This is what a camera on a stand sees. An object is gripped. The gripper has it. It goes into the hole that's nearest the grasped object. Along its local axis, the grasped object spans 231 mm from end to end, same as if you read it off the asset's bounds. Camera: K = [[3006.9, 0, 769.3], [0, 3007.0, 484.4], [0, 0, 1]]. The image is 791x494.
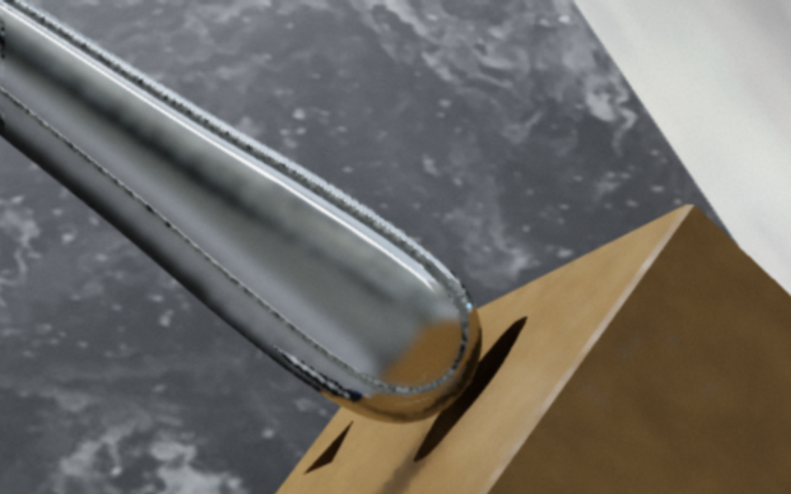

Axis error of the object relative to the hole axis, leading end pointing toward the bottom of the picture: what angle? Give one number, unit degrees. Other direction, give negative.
-6
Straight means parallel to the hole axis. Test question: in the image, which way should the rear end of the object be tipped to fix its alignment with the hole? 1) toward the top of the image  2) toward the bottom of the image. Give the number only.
1
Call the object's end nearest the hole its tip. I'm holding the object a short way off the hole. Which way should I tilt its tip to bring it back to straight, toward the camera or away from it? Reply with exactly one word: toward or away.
away
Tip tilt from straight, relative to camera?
4° toward the camera.
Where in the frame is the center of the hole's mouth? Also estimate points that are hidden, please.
(470,388)
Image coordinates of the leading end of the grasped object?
(467,385)
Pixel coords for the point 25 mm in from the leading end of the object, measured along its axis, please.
(287,259)
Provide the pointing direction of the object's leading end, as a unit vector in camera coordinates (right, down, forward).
[0.79, 0.56, 0.24]
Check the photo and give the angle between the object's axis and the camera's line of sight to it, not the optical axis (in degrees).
82
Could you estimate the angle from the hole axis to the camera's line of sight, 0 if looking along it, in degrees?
78
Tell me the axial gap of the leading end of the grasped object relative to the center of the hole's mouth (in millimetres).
0.6
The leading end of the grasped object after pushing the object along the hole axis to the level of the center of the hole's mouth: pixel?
(471,388)
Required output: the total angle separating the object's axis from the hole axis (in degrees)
8
